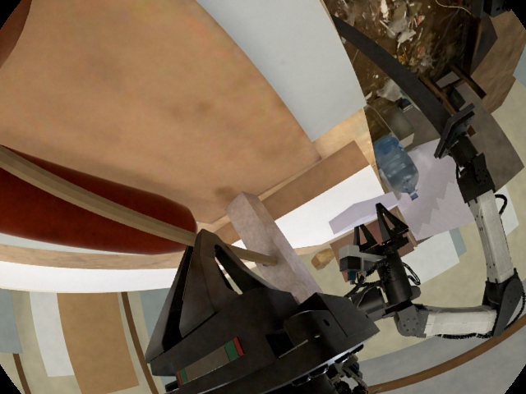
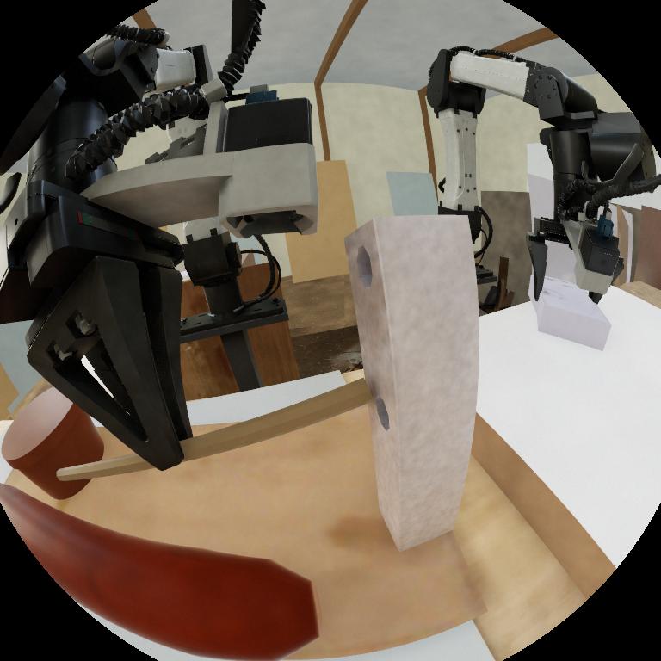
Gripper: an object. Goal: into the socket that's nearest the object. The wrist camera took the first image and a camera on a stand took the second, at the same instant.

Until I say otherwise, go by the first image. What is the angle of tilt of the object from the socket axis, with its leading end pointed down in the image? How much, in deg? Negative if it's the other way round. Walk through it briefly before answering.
Leading end at [274, 261]
50 mm back along its center line: [238, 252]
If it were straight, that would be at [240, 266]
The difference has a component of 14.2 px up in the image
At about 1.3 px/mm, that's 14.2 / 1.3 = 10.9 mm
Its back end leans asin(10.9 / 50) = 13° that way, so its leading end points down in the image
Final answer: 13
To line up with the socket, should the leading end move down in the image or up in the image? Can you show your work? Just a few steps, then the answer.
Leading end at [274, 261], socket at [266, 260]
Gap along the axis ≈ 1.9 mm
Pushed straight in, it lands at [275, 261]
Its miss has a component of 2.4 px down in the image
Scale that way ≈ 1.02 px/mm
Offset = 2.4 / 1.02 = 2.4 mm
Final answer: up
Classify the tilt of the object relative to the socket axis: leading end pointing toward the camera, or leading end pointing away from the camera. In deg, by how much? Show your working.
Leading end at [274, 261]
50 mm back along its center line: [238, 252]
If it were straight, that would be at [240, 266]
The difference has a component of 0.9 px away from the camera
At about 1.02 px/mm, that's 0.9 / 1.02 = 0.9 mm
Its back end leans asin(0.9 / 50) = 1° that way, so its leading end points toward the camera
Final answer: toward, 1°
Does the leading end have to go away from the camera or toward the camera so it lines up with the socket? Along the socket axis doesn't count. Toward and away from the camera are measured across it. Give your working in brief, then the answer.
The first image: leading end at [274, 261], socket at [266, 260]
The second image: leading end at [368, 389], socket at [382, 413]
Let g be the gap along the axis, d the offset away from the first image's camera, and s the offset downward in the first image
s ≈ 2.4 mm
In the first image it looks -7.2 mm out along the axis: 0.54 g + 0.84 d - 0.01 s = -7.2
In the second image it looks 2.5 mm out along the axis: 0.97 g - 0.13 d - 0.22 s = 2.5
Solving: g = 1.8 mm, d = -9.7 mm
Final answer: away
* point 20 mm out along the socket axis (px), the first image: [254, 262]
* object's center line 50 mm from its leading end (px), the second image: [243, 434]
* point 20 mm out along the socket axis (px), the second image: [324, 428]
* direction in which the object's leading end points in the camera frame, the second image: [0.93, -0.37, 0.01]
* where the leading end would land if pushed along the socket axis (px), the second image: [373, 387]
